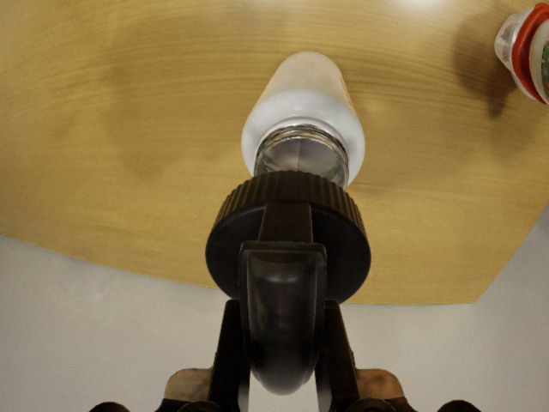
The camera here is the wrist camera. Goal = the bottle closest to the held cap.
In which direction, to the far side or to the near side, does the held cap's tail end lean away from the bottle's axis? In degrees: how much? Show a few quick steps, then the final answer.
If it were straight, the held cap would be seen about 46° from end-on
It's seen about 41° from end-on
Its tail end leans 46 - 41 = 5° to the near side, so its leading end points to the far side
Answer: near side, 5°
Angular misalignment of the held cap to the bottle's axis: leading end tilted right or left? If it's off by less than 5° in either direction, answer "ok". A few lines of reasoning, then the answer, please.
Leading end at x=289, y=234
50 mm back along its center line: x=283, y=331
If it were straight, that would be at x=274, y=335
The difference has a component of 8.0 px right
At about 2.92 px/mm, that's 8.0 / 2.92 = 2.7 mm
Its tail end leans asin(2.7 / 50) = 3° that way, so its leading end points left
Answer: ok
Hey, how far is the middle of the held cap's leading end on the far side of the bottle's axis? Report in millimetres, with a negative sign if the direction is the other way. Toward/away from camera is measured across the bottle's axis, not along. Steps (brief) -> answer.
Leading end at x=289, y=234, bottle at x=300, y=179
Gap along the axis ≈ 50.4 mm
Pushed straight on, it lands at x=297, y=175
Its miss has a component of 4.2 px to the near side
Scale that way ≈ 1.37 px/mm
Offset = 4.2 / 1.37 = 3.1 mm
Answer: -3.1
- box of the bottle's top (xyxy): [253, 136, 347, 215]
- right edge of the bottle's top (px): x=347, y=185
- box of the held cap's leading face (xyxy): [218, 169, 362, 281]
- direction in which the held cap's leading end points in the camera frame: [0.08, -0.57, 0.82]
